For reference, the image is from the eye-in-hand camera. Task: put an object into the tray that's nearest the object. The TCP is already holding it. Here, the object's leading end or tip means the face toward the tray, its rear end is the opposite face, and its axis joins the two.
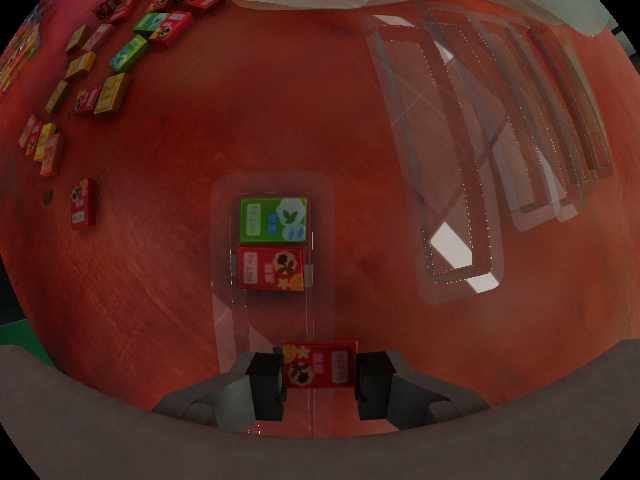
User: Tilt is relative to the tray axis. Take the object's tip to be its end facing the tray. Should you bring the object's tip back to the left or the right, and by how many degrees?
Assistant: The left, 2°
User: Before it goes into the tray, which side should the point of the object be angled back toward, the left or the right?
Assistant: It should be angled back toward the left.
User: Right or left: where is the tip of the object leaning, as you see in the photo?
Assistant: right
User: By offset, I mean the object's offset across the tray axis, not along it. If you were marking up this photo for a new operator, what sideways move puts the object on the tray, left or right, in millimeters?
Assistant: Left, 17.3 mm
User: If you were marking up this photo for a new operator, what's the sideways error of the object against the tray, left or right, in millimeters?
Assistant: Right, 17.3 mm
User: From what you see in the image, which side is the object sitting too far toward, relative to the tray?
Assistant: The right
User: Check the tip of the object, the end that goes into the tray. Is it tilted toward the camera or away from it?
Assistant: Away from it
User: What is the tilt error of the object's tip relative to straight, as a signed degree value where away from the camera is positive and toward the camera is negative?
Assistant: +10°
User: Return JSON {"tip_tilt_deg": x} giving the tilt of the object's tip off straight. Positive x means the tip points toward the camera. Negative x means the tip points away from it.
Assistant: {"tip_tilt_deg": -10}
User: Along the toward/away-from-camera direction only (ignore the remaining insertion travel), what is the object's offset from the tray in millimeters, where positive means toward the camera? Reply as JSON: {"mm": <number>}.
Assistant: {"mm": 3.5}
